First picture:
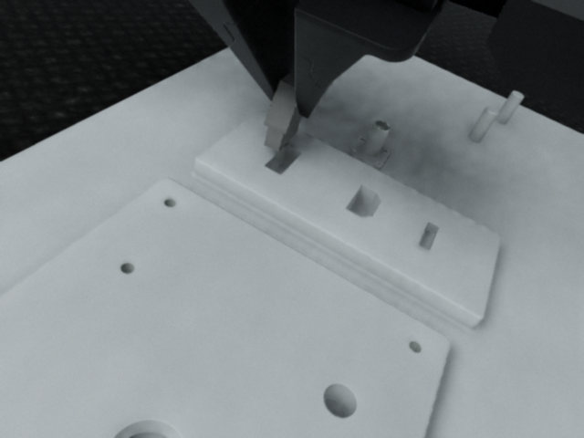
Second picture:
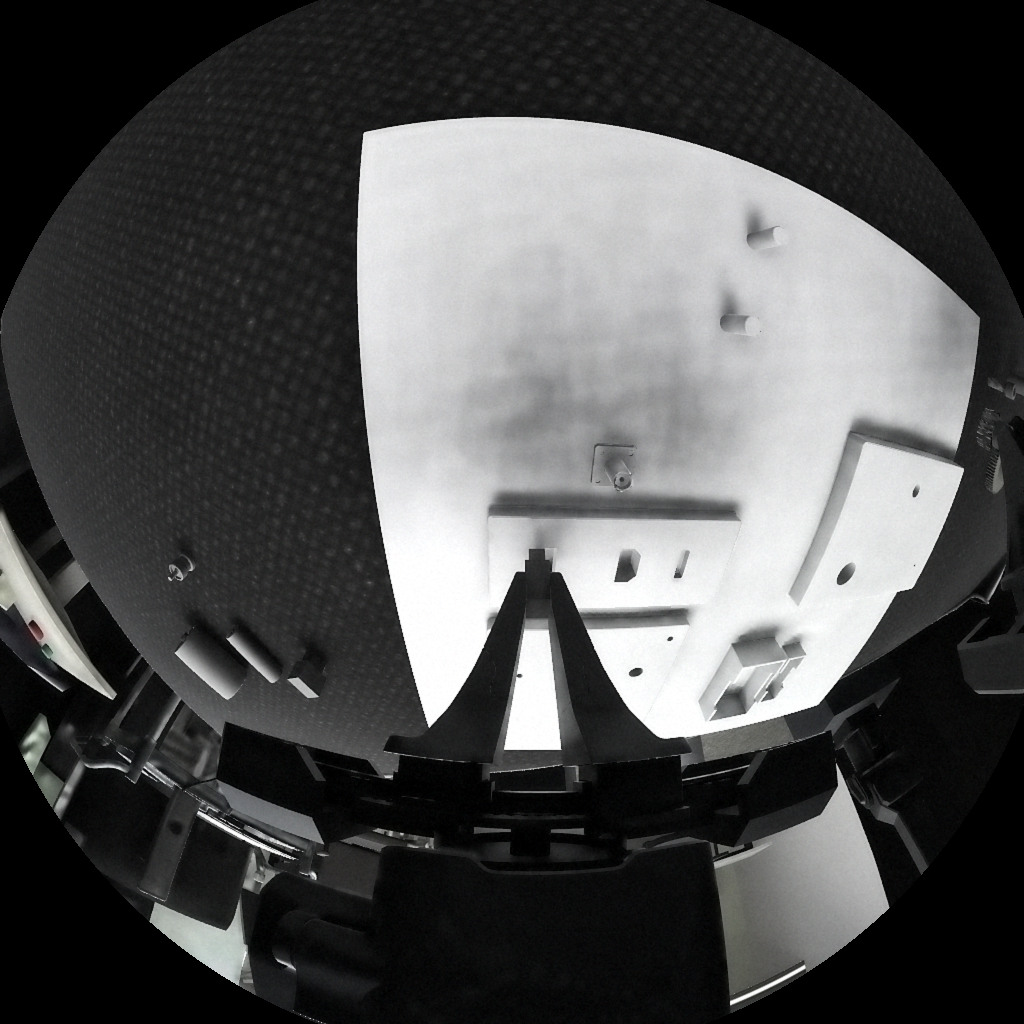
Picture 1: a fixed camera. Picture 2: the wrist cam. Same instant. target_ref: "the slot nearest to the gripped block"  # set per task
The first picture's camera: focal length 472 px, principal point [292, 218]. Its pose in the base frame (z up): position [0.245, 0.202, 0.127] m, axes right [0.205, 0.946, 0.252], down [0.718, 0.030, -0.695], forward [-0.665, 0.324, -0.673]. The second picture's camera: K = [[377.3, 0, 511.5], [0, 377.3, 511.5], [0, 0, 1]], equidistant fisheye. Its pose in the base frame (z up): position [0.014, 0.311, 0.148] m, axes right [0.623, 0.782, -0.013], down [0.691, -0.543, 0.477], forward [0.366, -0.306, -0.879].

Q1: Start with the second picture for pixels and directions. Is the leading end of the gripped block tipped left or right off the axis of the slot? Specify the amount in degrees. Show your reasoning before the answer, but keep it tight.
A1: Leading end at [536, 566]
20 mm back along its center line: [537, 598]
If it were straight, that would be at [538, 598]
The difference has a component of 1.1 px left
At about 2.65 px/mm, that's 1.1 / 2.65 = 0.4 mm
Its tail end leans asin(0.4 / 20) = 1° that way, so its leading end points right
Answer: Right, 1 deg
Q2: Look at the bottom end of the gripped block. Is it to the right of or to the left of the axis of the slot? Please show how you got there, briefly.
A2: Leading end at [536, 566], slot at [547, 566]
Gap along the axis ≈ 5.6 mm
Pushed straight in, it lands at [536, 559]
Its miss has a component of 10.2 px left
Scale that way ≈ 2.29 px/mm
Offset = 10.2 / 2.29 = 4.5 mm
Answer: Left
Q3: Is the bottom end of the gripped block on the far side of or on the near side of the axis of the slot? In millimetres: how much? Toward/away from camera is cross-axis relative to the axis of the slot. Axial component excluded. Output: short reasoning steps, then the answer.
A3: The second picture: leading end at [536, 566], slot at [547, 566]
The first picture: leading end at [281, 138], slot at [284, 158]
Let g be the gap along the axis, d the offset away from the second picture's camera, and s the offset to the right in the second picture
s ≈ -4.5 mm
In the second picture it looks -0.3 mm out along the axis: 0.6 g + 0.8 d + 0.02 s = -0.3
In the first picture it looks 7.6 mm out along the axis: 0.81 g - 0.58 d - 0.1 s = 7.6
Solving: g = 5.6 mm, d = -4.5 mm
Answer: Near side, 4.5 mm
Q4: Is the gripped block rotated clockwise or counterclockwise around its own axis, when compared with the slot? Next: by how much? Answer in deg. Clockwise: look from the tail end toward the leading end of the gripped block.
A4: Counterclockwise, 3 deg
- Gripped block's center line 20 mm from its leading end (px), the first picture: [292, 94]
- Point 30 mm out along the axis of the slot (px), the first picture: [304, 94]
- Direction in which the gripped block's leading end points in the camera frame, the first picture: [-0.23, 0.70, 0.67]
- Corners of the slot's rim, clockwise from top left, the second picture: [539, 547], [557, 548], [553, 583], [537, 583]
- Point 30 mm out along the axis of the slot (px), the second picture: [551, 613]
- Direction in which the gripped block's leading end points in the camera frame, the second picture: [0.03, -0.48, 0.88]
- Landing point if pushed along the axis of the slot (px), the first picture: [277, 149]
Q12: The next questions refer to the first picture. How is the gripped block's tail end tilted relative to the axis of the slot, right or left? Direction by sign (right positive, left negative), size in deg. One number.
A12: -1
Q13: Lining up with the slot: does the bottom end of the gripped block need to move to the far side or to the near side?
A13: Near side
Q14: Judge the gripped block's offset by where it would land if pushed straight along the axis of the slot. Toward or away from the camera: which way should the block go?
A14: Toward the camera
